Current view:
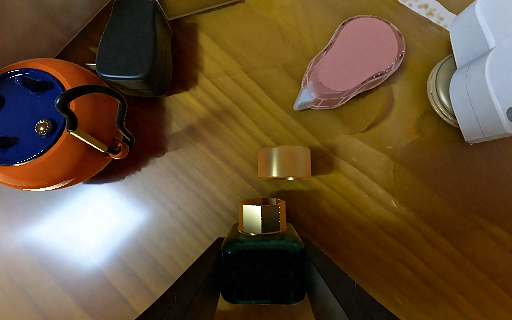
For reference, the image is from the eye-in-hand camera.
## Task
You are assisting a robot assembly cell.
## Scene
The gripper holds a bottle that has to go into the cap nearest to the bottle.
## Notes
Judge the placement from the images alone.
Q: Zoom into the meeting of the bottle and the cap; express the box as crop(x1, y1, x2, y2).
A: crop(180, 120, 380, 320)
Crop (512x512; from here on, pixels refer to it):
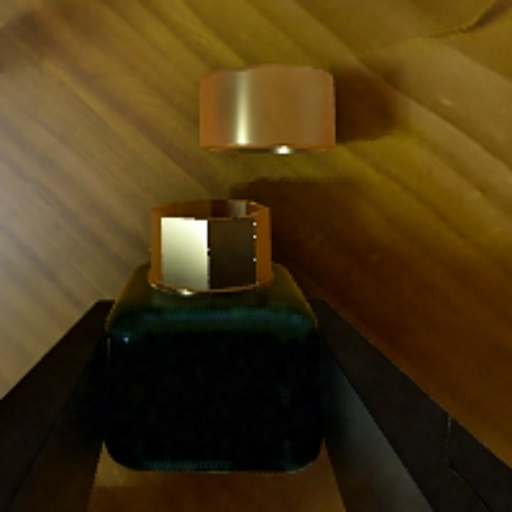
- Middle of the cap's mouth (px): [266, 150]
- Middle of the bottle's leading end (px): [209, 206]
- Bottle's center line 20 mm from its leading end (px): [210, 302]
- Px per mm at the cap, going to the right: 4.4
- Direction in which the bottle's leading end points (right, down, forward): [-0.01, -1.00, 0.08]
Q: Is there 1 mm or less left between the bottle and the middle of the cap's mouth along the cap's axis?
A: No
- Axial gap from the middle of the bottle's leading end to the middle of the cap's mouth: 12.4 mm
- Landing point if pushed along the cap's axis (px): [209, 148]
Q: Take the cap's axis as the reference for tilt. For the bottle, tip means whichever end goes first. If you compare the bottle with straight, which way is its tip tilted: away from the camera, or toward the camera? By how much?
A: Toward the camera, 4.1 degrees
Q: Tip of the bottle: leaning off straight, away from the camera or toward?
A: Toward
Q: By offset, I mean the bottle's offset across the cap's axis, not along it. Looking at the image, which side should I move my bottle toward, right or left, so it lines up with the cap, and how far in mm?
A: Right, 12.5 mm
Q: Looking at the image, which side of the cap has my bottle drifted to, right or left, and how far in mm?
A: Left, 12.5 mm
